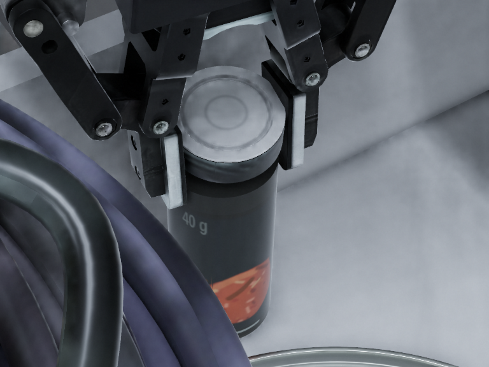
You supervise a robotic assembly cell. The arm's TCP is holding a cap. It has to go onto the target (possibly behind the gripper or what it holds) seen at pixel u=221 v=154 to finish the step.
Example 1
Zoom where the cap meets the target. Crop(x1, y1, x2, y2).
crop(120, 30, 370, 280)
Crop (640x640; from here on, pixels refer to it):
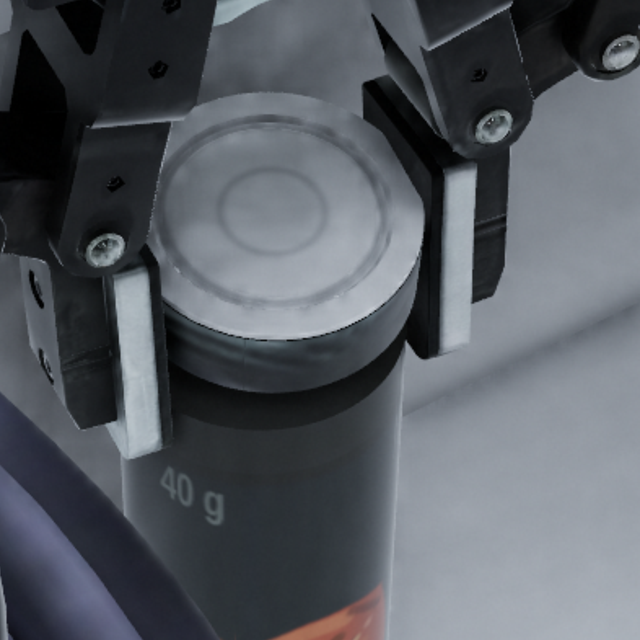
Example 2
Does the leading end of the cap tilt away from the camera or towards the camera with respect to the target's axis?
away
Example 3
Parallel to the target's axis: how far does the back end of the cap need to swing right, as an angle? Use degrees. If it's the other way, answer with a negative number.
-2
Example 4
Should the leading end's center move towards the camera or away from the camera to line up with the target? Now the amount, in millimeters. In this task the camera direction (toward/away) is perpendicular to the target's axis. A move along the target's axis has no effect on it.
towards, 1.3 mm
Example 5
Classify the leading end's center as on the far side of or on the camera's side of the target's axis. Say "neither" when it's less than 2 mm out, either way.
neither
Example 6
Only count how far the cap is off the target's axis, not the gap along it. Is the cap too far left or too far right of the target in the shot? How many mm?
Right, 1.1 mm
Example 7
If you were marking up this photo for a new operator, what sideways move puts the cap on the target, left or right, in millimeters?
Left, 1.1 mm
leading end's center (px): (268, 268)
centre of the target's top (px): (260, 319)
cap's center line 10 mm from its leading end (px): (271, 223)
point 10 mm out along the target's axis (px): (260, 268)
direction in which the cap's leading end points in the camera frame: [-0.05, 0.55, 0.83]
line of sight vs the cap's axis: 36°
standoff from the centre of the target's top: 8.6 mm
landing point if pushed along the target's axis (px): (268, 312)
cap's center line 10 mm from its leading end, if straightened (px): (268, 215)
